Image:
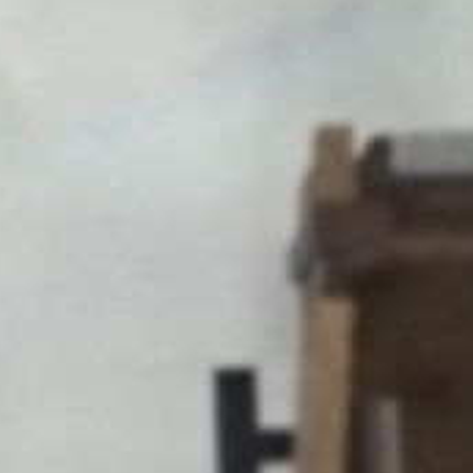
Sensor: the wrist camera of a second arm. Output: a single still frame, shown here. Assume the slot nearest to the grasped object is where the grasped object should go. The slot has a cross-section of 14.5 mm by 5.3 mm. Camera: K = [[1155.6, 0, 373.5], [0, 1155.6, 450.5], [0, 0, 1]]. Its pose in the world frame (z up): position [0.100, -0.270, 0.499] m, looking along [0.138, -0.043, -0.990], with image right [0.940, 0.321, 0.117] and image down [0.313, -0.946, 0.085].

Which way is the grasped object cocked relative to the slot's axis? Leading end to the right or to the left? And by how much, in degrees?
Right, 6.2°

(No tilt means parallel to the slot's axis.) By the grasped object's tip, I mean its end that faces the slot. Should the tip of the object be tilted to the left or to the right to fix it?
The tip should be tilted to the left.

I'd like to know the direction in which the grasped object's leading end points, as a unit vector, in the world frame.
[-0.27, 0.96, 0.02]

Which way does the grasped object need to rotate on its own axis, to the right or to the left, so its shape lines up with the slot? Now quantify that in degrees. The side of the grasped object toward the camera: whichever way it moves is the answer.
Unclear from this view: probably between 15.0° left and 13.0° right. I'd look again from closer, or from another side.

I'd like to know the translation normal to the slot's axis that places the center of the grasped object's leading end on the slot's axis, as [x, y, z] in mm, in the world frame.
[2.3, 0.9, -0.8]

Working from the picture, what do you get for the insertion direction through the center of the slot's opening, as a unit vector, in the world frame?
[-0.37, 0.93, 0.00]

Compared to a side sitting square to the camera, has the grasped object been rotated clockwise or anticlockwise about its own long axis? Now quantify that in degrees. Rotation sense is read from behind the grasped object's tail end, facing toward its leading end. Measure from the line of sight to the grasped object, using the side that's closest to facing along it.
Can't tell exactly from this view: probably between 27.0° clockwise and 1.0° anticlockwise. I'd look again from closer, or from another side.

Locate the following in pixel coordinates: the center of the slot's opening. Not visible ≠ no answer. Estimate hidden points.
(337, 252)

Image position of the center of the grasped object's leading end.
(328, 260)

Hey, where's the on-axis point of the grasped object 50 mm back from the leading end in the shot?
(317, 453)

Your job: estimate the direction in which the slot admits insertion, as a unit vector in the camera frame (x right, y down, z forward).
[-0.05, -0.99, -0.09]

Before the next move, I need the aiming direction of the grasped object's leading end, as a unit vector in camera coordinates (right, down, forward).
[0.06, -0.99, -0.10]

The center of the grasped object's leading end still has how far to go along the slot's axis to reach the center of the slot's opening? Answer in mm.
2 mm

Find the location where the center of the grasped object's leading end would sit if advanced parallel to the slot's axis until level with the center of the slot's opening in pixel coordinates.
(328, 252)

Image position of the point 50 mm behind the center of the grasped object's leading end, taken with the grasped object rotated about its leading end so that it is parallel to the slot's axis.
(338, 454)

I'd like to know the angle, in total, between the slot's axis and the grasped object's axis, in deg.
6.2°
